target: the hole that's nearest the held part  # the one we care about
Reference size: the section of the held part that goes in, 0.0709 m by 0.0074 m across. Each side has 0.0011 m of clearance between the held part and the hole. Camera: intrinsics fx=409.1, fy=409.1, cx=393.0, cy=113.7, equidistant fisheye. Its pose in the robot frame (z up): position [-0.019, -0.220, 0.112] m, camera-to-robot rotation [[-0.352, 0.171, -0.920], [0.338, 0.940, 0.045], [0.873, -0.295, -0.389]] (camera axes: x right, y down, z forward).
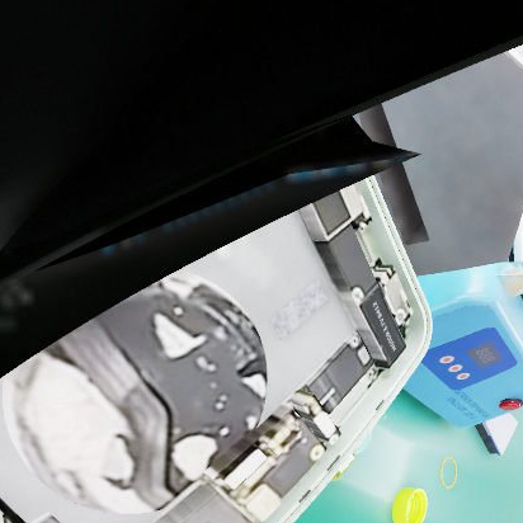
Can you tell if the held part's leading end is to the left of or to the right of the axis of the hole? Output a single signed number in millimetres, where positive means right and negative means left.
13.7
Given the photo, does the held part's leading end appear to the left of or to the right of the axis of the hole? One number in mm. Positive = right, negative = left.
13.7
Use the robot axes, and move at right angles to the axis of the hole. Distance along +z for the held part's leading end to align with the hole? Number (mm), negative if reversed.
-6.8
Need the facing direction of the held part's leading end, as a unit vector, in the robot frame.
[-0.98, -0.06, 0.20]
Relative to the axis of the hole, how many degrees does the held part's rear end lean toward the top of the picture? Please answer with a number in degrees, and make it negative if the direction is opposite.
-7.3
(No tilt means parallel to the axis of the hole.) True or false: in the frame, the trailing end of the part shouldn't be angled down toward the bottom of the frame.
True
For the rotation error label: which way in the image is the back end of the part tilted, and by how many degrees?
Left, 9.6°
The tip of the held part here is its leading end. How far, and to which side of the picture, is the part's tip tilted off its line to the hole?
9.6° to the right
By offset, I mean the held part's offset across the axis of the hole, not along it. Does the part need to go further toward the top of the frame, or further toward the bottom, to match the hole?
Further toward the top
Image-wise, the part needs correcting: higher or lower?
Higher
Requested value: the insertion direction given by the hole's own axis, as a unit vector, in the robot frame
[-1.00, 0.00, 0.00]
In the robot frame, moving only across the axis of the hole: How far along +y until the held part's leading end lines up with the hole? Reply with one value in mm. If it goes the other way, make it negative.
-20.4
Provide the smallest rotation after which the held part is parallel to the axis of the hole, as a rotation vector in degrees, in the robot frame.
[0, -12, -3]
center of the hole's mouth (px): [382, 145]
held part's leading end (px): [388, 235]
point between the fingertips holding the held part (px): [143, 447]
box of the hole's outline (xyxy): [334, 36, 430, 245]
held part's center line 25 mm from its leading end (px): [333, 288]
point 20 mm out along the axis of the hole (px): [356, 162]
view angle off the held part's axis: 45.9°
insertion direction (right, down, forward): [0.35, -0.17, 0.92]
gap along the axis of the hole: 29.4 mm
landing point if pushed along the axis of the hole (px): [420, 197]
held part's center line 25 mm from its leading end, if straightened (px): [347, 282]
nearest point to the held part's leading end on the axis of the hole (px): [341, 171]
